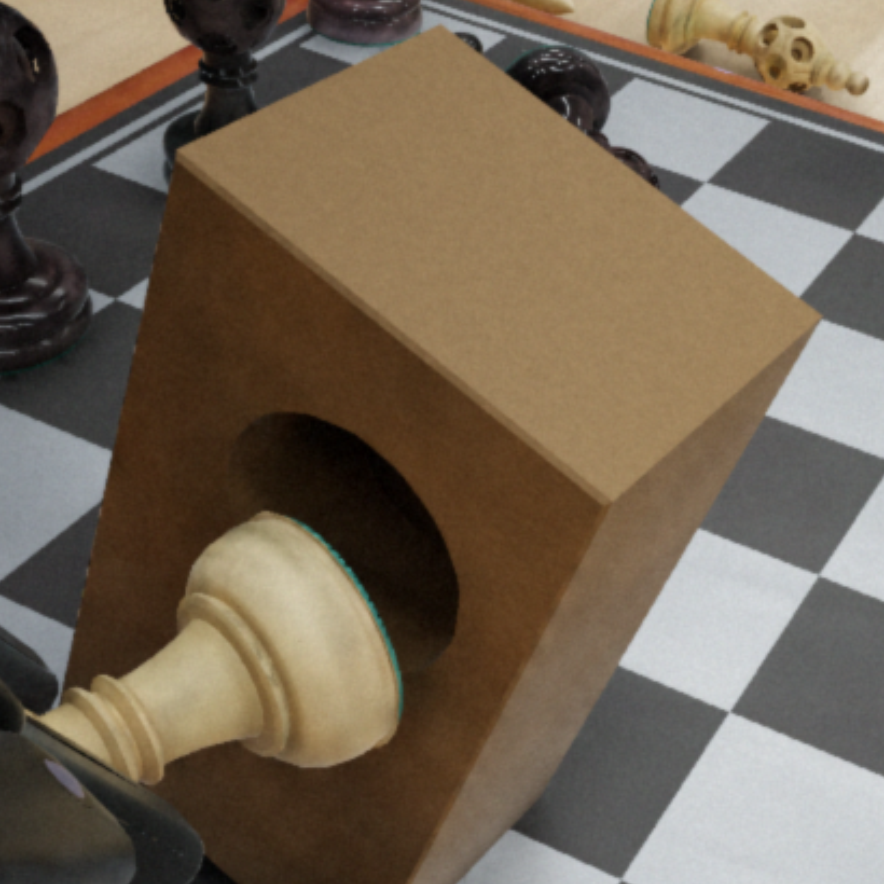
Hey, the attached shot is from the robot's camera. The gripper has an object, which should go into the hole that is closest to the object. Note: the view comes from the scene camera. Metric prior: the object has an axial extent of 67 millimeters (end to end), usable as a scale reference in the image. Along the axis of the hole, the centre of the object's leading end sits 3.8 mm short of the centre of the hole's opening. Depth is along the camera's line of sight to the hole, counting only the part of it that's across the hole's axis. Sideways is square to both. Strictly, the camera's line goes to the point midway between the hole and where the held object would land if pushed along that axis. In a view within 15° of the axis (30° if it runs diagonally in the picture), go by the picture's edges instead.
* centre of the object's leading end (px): (326,626)
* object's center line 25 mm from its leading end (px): (126,737)
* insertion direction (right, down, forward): [0.52, -0.46, 0.72]
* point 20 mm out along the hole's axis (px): (209,646)
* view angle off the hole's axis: 56 degrees
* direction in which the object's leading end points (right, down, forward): [0.69, -0.38, 0.61]
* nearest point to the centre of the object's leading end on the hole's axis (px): (317,563)
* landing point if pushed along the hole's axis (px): (349,608)

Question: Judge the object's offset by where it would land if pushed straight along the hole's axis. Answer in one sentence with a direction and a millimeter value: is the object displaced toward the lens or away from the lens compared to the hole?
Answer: It is displaced 6.4 mm away from the lens.

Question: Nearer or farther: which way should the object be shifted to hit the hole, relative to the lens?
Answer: Nearer

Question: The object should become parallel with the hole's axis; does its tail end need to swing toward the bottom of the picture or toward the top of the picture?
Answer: down

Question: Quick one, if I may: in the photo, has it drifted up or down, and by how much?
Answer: Down, 6.1 mm

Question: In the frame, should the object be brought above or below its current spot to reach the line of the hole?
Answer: Above

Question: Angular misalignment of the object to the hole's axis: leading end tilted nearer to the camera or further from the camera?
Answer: nearer

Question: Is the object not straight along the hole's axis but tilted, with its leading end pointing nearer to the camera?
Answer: yes
